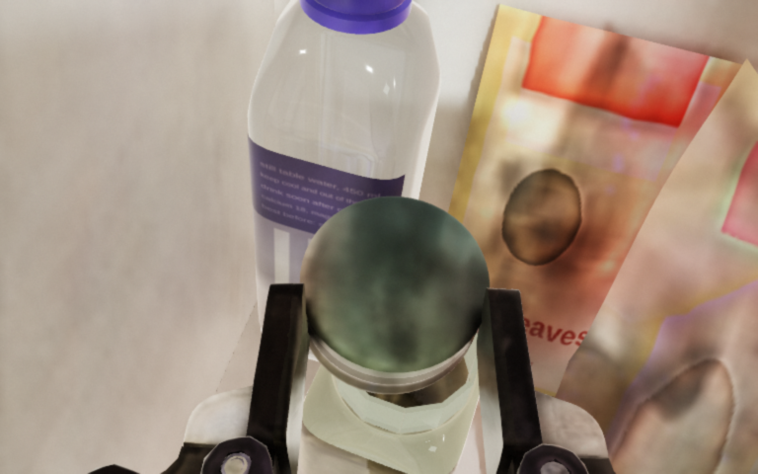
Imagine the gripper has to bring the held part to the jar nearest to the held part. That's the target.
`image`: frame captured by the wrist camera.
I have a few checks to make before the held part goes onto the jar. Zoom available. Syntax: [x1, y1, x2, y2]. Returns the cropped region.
[200, 114, 560, 474]
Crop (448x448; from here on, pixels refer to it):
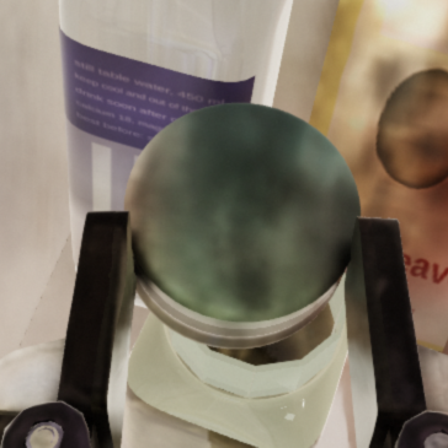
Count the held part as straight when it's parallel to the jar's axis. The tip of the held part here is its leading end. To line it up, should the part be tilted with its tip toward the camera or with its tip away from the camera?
Tilt it 11° with its tip toward the camera.
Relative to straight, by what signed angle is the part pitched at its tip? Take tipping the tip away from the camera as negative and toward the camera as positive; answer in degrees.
-11°
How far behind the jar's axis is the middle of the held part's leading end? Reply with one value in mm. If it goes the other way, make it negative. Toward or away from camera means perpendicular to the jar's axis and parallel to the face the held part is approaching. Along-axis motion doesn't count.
0.8
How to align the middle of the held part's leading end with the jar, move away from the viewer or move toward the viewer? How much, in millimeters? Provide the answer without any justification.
0.8 mm toward
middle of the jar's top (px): (259, 285)
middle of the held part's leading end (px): (235, 237)
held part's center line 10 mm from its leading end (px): (239, 217)
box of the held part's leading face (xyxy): [124, 138, 346, 349]
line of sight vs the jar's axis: 31 degrees
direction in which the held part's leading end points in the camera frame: [-0.06, 0.47, 0.88]
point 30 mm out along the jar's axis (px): (278, 202)
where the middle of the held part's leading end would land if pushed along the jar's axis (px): (228, 276)
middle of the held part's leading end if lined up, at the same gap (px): (268, 247)
